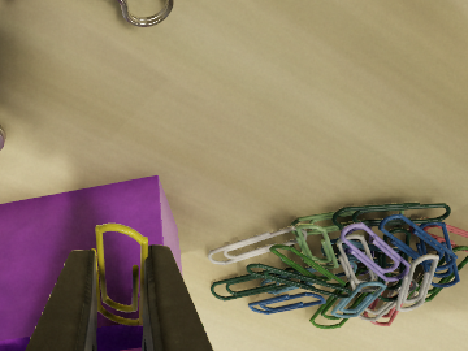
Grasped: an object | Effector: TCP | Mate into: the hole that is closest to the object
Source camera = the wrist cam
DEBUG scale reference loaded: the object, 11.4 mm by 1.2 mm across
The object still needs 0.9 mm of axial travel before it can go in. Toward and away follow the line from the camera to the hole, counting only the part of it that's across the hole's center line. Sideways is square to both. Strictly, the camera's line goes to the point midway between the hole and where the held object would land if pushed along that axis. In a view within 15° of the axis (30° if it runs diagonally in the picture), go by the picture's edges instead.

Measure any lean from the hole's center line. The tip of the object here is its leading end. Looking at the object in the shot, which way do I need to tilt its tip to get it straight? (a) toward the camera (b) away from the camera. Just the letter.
a
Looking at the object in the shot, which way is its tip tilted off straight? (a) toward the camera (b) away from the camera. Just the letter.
b
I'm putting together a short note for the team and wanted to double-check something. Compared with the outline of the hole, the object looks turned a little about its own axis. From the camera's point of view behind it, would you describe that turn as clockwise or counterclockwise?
Clockwise
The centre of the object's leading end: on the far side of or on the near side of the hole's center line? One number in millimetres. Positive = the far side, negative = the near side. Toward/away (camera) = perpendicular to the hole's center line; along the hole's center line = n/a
1.3
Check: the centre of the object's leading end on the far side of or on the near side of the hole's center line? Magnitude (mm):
Far side, 1.3 mm
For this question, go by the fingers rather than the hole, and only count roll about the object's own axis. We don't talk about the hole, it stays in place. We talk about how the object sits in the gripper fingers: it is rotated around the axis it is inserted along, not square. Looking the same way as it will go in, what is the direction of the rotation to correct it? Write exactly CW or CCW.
CCW
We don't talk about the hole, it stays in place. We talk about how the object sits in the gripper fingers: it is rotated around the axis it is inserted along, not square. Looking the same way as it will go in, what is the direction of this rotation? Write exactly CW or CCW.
CW
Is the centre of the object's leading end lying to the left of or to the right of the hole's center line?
Right
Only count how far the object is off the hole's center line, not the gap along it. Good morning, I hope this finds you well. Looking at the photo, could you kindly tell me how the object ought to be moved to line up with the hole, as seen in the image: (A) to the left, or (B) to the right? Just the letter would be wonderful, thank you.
A
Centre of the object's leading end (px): [120, 321]
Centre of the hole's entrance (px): [112, 338]
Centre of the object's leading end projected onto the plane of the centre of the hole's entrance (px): [121, 323]
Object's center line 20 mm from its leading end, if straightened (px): [93, 275]
